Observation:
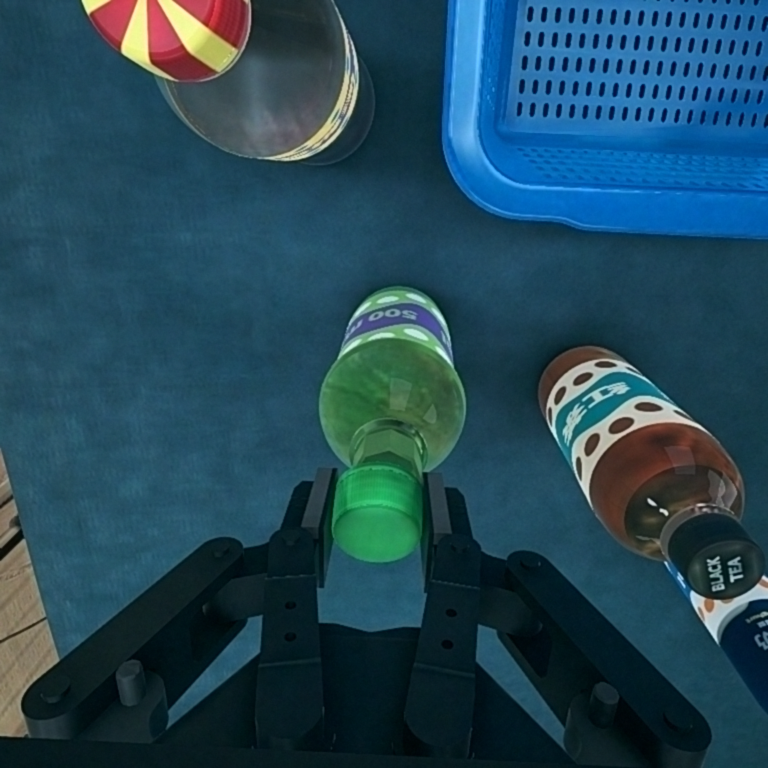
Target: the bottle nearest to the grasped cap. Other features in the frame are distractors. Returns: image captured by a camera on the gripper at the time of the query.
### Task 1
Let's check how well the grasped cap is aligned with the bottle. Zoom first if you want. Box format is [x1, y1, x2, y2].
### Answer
[300, 410, 460, 570]
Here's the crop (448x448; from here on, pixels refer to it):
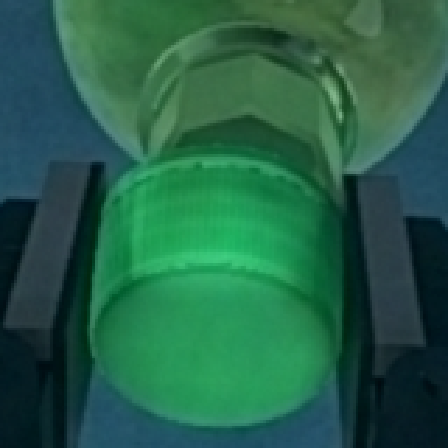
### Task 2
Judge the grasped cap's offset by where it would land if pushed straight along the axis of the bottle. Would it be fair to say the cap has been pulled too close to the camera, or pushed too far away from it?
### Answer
pushed
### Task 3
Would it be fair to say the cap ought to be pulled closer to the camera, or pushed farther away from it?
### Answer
pulled
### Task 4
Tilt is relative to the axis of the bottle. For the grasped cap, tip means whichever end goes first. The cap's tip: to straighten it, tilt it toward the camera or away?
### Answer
Away, by 14°.
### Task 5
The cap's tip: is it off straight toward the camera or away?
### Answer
Toward, by 14°.
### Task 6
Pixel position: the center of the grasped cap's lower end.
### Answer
[221, 234]
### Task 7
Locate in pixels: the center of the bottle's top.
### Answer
[241, 192]
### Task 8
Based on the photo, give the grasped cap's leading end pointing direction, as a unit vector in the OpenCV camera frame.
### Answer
[0.04, -0.57, 0.82]
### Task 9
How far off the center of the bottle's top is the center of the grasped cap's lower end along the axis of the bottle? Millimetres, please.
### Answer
4.2 mm
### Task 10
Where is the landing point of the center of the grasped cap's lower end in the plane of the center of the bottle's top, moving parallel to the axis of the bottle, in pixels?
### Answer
[223, 216]
